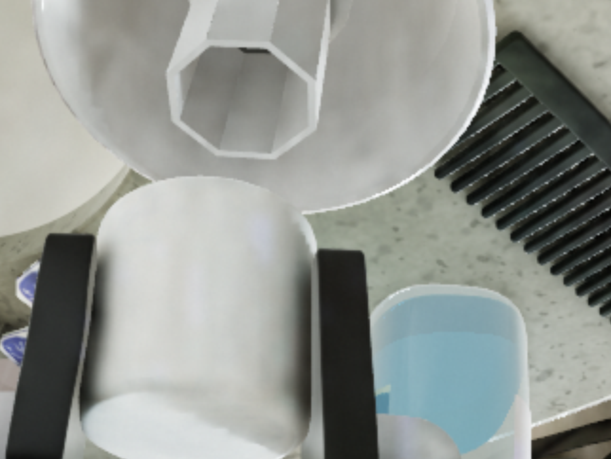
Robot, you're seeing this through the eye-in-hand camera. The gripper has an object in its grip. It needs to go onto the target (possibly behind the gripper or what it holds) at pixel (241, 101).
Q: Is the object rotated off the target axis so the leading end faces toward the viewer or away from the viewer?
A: Toward
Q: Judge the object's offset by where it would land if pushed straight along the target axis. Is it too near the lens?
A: No
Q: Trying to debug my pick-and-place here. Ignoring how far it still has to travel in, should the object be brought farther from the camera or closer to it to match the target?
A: Closer
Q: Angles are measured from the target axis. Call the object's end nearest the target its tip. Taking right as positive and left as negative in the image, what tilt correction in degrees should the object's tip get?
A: 8°
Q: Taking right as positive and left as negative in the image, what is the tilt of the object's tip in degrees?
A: -8°
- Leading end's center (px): (207, 237)
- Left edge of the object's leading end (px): (101, 222)
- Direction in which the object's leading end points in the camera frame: [0.08, -0.66, 0.75]
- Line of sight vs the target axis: 40 deg
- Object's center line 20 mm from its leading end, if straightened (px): (181, 335)
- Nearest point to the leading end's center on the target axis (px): (211, 221)
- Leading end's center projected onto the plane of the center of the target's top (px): (237, 117)
